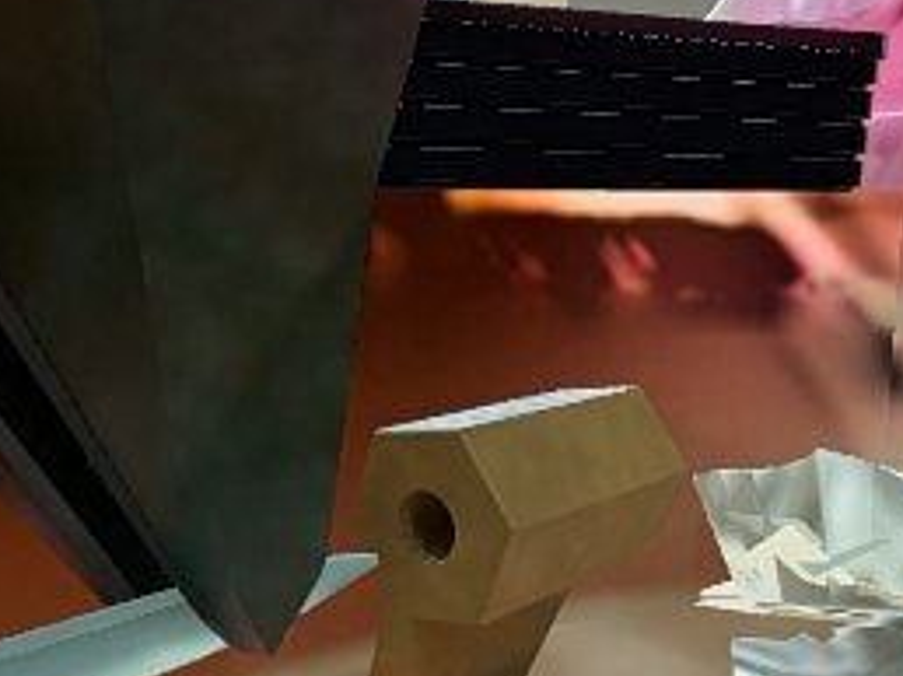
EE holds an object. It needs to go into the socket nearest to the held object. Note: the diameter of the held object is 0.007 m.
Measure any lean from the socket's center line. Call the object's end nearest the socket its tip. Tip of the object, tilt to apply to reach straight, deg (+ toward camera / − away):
10°
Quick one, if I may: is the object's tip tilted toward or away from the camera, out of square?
Away
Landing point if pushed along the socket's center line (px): [431, 540]
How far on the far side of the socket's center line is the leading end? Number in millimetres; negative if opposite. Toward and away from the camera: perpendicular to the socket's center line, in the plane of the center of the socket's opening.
-0.2
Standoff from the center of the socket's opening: 10.2 mm
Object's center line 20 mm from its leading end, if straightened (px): [238, 605]
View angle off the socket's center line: 44°
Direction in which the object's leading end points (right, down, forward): [0.47, -0.16, 0.87]
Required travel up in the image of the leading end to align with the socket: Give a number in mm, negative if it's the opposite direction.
1.7
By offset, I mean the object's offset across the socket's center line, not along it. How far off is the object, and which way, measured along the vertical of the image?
1.7 mm toward the bottom
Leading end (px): [372, 559]
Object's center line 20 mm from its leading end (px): [260, 598]
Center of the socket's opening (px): [425, 527]
